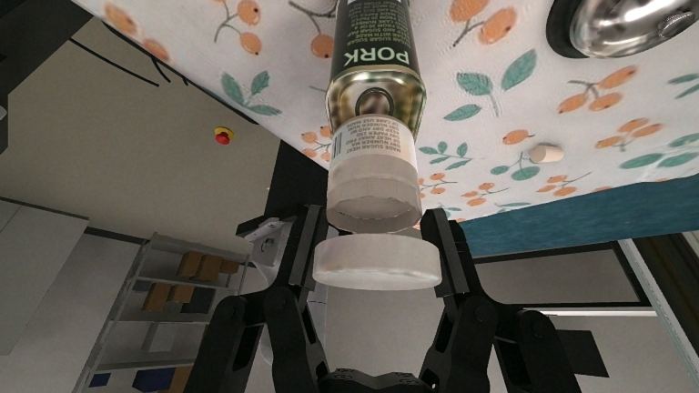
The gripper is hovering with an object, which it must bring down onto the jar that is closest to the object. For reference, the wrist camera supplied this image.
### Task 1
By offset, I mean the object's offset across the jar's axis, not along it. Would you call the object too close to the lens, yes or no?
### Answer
Yes
